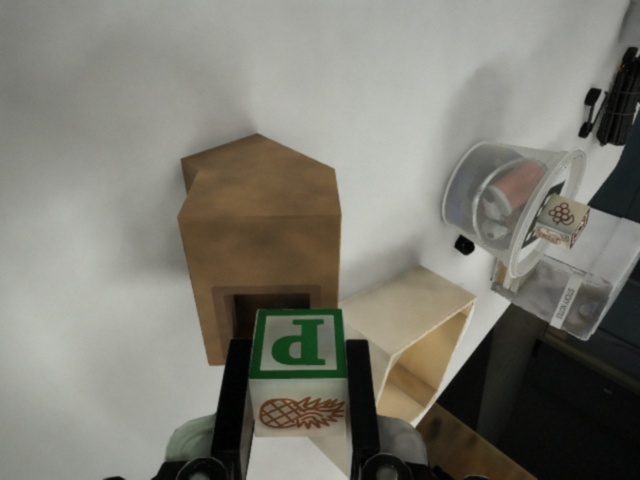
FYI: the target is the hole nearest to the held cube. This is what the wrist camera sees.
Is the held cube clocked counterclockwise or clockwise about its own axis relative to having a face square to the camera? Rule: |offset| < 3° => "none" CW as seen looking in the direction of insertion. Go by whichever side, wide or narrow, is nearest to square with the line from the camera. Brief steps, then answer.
Across its leading end, its midline runs from (260, 337) to (342, 337)
Square to the camera, that would run from (259, 336) to (342, 338)
So it's rolled about 2° counterclockwise
Final answer: none
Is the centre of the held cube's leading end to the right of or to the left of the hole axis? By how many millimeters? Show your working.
Leading end at (301, 337), hole at (269, 324)
Gap along the axis ≈ 16.8 mm
Pushed straight in, it lands at (301, 305)
Its miss has a component of 31.0 px right
Scale that way ≈ 2.52 px/mm
Offset = 31.0 / 2.52 = 12.3 mm
Final answer: 12.3 mm right
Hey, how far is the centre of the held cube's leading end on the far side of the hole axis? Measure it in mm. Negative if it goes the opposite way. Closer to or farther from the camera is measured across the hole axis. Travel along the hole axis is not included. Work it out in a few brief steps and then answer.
Leading end at (301, 337), hole at (269, 324)
Gap along the axis ≈ 16.8 mm
Pushed straight in, it lands at (301, 305)
Its miss has a component of 20.5 px to the near side
Scale that way ≈ 1.83 px/mm
Offset = 20.5 / 1.83 = 11.2 mm
Final answer: -11.2
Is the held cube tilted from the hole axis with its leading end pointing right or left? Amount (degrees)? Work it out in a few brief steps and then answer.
Leading end at (301, 337)
20 mm back along its center line: (300, 384)
If it were straight, that would be at (301, 384)
The difference has a component of 1.1 px left
At about 3.11 px/mm, that's 1.1 / 3.11 = 0.4 mm
Its tail end leans asin(0.4 / 20) = 1° that way, so its leading end points right
Final answer: 1° right
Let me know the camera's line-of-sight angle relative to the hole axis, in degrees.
45
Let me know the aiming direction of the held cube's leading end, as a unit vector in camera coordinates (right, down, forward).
[-0.02, -0.57, 0.82]
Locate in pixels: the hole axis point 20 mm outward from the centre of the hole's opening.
(265, 364)
